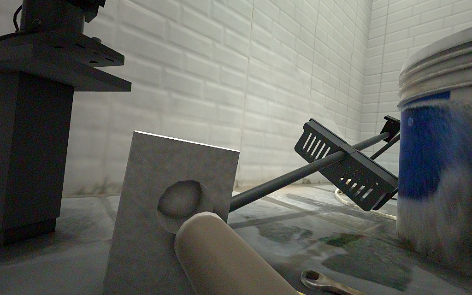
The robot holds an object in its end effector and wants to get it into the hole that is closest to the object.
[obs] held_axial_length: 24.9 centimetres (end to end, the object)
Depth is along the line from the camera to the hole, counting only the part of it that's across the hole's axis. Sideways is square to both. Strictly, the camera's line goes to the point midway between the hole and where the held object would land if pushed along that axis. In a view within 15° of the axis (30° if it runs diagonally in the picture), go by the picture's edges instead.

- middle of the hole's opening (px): (186, 207)
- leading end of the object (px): (200, 236)
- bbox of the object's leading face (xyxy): [173, 211, 223, 261]
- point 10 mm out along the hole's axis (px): (191, 214)
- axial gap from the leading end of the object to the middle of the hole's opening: 3 mm
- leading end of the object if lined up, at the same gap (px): (188, 209)
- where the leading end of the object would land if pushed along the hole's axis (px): (198, 233)
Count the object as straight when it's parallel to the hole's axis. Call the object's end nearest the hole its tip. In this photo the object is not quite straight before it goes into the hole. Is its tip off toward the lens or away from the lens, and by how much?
Toward the lens, 12.9°
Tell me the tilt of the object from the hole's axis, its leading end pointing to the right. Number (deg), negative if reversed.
-5.2
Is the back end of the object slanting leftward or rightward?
It slants rightward.
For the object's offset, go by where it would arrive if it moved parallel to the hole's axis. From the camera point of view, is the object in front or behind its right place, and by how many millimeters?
Behind, 15 mm
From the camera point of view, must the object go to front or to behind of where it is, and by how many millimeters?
To front, 15 mm
